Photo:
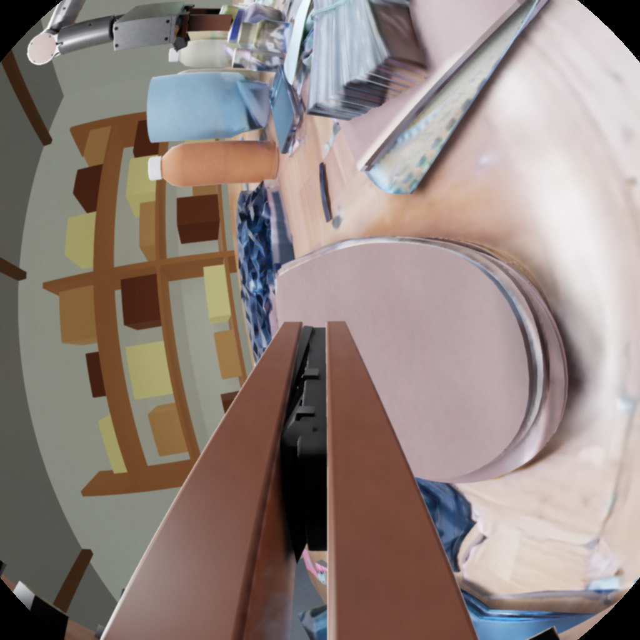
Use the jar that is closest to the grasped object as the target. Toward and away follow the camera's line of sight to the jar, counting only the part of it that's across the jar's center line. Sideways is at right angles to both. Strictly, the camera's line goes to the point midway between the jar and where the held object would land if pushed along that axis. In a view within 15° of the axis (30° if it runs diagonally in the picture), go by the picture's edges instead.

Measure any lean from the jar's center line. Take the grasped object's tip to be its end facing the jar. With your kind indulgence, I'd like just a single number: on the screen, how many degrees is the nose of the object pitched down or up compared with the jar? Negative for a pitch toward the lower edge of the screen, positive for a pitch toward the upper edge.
-9.6°
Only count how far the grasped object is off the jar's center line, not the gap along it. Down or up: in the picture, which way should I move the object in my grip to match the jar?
down
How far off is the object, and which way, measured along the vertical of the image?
21 mm toward the top
